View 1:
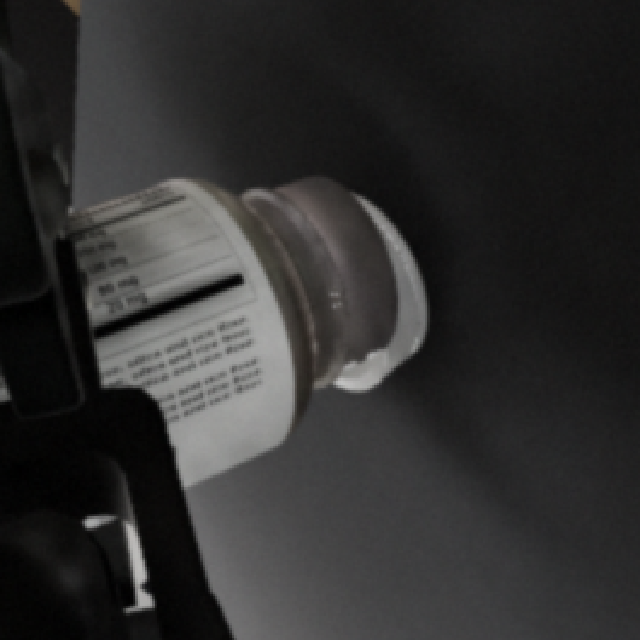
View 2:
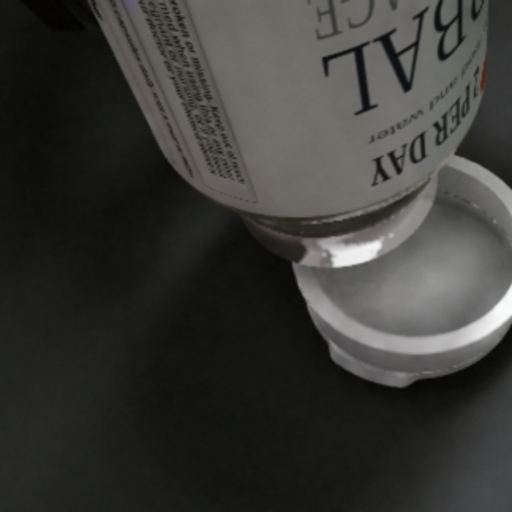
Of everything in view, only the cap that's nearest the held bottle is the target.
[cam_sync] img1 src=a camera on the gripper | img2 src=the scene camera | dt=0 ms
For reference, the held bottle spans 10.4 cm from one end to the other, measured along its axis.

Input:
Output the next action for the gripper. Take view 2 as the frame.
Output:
Swing the held bottle's tail end 5 degrees to the right and 2 degrees away from the viewer, pivoting on its leading end. Move the held bottle 13.1 mm to the right and 12.1 mm toward the viewer. Then guide it straight in.
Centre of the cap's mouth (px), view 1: x=318, y=301
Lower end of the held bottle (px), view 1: x=338, y=267
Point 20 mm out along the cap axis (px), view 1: x=238, y=343
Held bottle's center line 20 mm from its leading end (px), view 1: x=247, y=303
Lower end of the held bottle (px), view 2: x=335, y=179
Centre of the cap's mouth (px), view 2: x=413, y=243
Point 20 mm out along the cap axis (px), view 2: x=417, y=169
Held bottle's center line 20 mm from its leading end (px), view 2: x=319, y=104
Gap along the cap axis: 2.4 mm
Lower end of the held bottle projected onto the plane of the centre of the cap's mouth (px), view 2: x=336, y=187
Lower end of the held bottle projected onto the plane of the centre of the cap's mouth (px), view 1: x=347, y=262
